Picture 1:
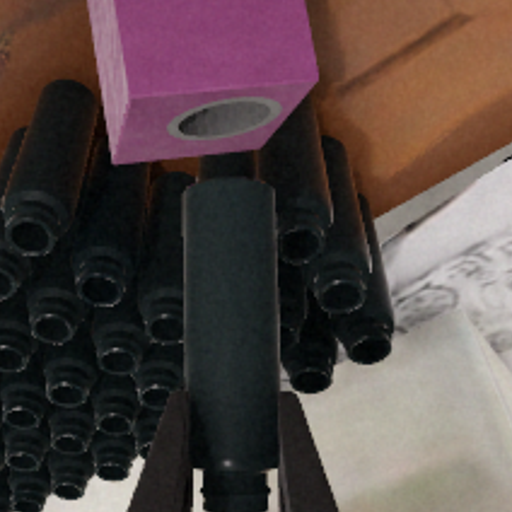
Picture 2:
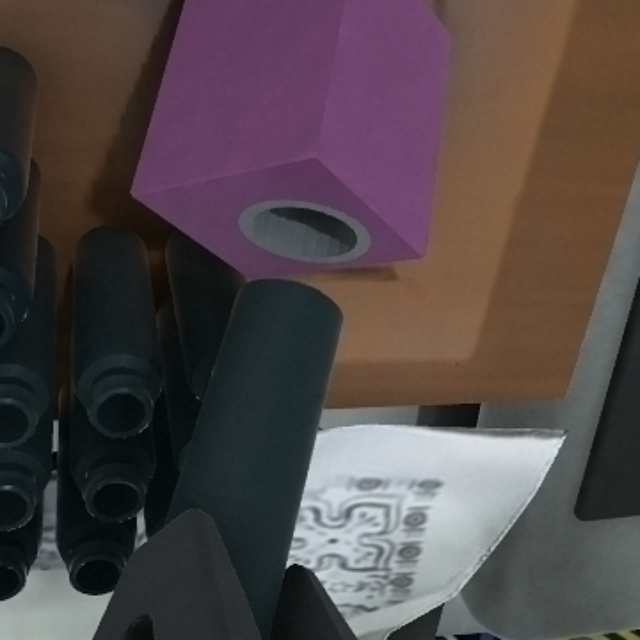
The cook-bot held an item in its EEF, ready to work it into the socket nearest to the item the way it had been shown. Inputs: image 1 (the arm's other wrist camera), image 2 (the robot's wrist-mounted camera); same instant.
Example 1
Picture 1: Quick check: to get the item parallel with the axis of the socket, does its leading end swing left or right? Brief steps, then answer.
Leading end at [228, 189]
50 mm back along its center line: [234, 438]
If it were straight, that would be at [270, 434]
The difference has a component of 35.9 px left
At about 5.12 px/mm, that's 35.9 / 5.12 = 7.0 mm
Its tail end leans asin(7.0 / 50) = 8° that way, so its leading end points right
Answer: Left
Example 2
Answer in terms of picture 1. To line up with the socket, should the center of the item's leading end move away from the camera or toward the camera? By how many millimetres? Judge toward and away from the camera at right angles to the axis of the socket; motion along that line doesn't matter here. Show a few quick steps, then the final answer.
Picture 1: leading end at [228, 189], socket at [224, 120]
Picture 2: leading end at [290, 305], socket at [303, 233]
Let g be the gap along the axis, d the offset away from picture 1's camera, and s the offset to the right in picture 1
s ≈ -1.5 mm
In picture 1 it looks 13.7 mm out along the axis: 0.95 g + 0.32 d = 13.7
In picture 2 it looks 0.0 mm across the axis (right is positive): -0.58 d + 0.81 s = 0.0
Solving: g = 15.1 mm, d = -2.1 mm
Answer: 2.1 mm away
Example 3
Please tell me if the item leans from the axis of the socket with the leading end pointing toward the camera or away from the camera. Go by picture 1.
Away
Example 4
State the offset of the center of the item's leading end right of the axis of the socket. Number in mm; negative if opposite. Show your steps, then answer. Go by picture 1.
Leading end at [228, 189], socket at [224, 120]
Gap along the axis ≈ 15.2 mm
Pushed straight in, it lands at [216, 118]
Its miss has a component of 7.5 px left
Scale that way ≈ 4.84 px/mm
Offset = 7.5 / 4.84 = 1.5 mm
Answer: -1.5
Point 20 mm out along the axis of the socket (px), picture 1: [240, 212]
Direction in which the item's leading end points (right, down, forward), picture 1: [-0.01, -0.99, 0.15]
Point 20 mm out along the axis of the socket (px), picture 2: [284, 336]
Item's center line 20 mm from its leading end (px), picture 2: [261, 411]
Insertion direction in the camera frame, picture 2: [0.19, -0.88, 0.43]
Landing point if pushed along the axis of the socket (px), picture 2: [305, 226]
